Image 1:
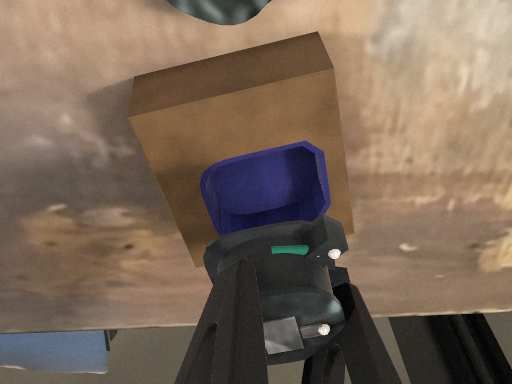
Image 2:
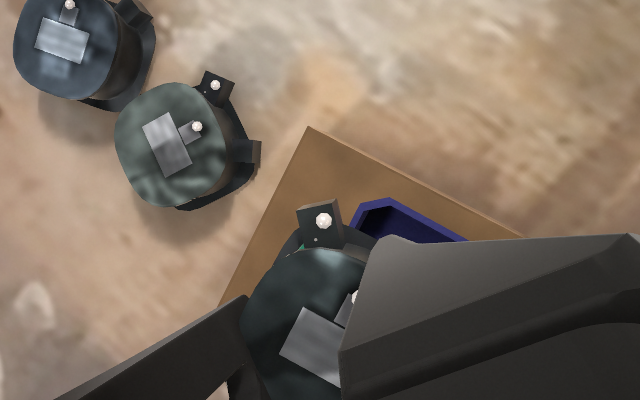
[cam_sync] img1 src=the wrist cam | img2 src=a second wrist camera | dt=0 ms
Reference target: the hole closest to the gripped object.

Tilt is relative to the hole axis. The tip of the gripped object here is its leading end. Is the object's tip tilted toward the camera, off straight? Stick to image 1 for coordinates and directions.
Yes.

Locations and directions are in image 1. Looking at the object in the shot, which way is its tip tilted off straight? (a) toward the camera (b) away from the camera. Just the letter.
a

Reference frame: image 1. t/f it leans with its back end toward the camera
false

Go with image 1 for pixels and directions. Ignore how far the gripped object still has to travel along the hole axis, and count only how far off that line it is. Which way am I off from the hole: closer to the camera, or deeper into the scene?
Closer to the camera.

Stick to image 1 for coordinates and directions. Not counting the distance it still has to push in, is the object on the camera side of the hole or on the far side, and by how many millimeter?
On the camera side, 8.1 mm.

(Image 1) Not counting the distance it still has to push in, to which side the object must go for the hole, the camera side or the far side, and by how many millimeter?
To the far side, 8.1 mm.
